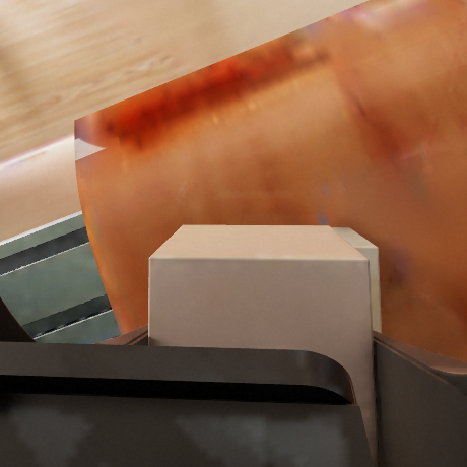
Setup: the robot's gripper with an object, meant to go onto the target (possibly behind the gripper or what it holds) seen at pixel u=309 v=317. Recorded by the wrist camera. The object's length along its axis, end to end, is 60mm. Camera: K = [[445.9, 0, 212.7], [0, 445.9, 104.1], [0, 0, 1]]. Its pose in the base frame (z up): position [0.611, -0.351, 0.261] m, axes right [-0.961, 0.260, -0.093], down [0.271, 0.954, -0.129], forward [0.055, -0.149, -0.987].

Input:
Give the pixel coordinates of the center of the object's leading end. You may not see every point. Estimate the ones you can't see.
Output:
(256, 302)
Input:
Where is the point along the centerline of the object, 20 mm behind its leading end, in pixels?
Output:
(257, 320)
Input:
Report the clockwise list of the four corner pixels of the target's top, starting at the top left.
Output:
(239, 243), (379, 246), (385, 397), (239, 389)
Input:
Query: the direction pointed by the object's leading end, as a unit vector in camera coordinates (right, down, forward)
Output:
[0.08, 0.12, 0.99]
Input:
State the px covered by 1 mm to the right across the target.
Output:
2.4
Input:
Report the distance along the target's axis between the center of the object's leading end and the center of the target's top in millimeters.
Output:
17.2 mm
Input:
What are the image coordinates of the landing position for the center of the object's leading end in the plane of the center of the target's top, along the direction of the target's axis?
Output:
(256, 289)
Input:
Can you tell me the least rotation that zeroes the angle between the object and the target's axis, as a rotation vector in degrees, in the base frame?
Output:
[0, 0, 0]
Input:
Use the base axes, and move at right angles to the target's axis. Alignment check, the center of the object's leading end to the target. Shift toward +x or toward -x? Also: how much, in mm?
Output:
-x, 18.7 mm
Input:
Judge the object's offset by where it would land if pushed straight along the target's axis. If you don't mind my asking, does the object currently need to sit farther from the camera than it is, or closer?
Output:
farther
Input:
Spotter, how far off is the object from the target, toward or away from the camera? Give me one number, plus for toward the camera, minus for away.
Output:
+14.5 mm
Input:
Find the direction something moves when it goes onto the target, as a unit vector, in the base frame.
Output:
[0.00, 0.00, -1.00]
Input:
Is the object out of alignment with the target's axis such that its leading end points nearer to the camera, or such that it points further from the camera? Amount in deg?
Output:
0°
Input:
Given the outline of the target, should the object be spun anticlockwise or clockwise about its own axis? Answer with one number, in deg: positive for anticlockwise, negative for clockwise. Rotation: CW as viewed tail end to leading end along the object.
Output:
-1
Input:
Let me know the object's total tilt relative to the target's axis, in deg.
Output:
1°
